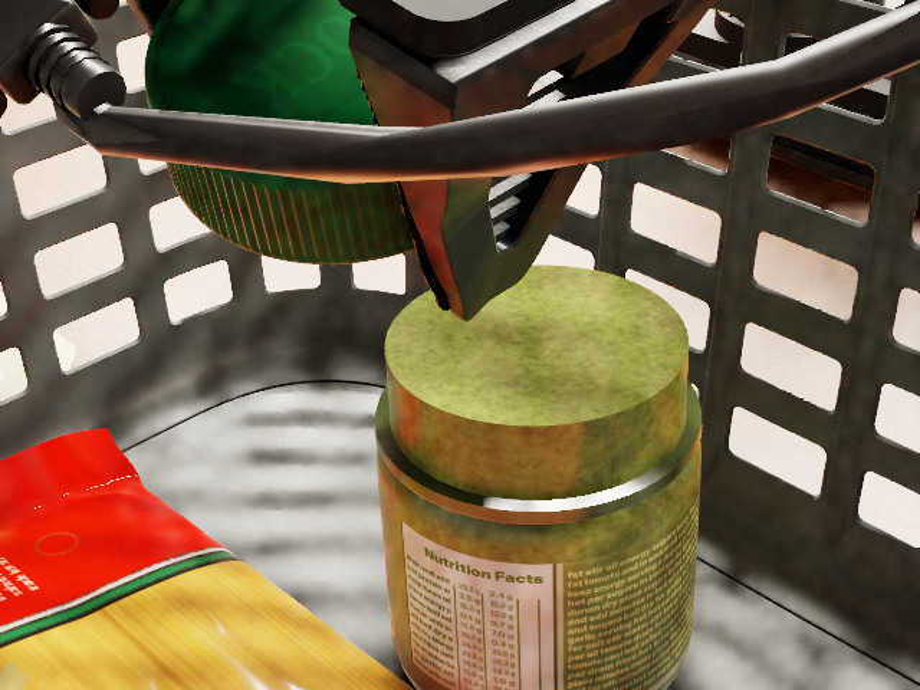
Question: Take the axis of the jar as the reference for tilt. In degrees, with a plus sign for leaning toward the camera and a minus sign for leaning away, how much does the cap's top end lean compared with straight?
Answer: +21°
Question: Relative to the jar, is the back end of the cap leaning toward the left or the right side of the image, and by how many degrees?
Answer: Toward the left side, 3 degrees
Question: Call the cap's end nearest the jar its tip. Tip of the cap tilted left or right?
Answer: Right
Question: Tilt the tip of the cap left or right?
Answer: Left
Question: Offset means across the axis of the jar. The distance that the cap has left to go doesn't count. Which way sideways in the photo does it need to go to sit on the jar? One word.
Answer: right
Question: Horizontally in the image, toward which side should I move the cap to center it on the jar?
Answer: The right.
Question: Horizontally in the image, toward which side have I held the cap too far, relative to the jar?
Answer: The left.
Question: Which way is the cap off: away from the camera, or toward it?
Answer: away
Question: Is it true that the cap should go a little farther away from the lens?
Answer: No
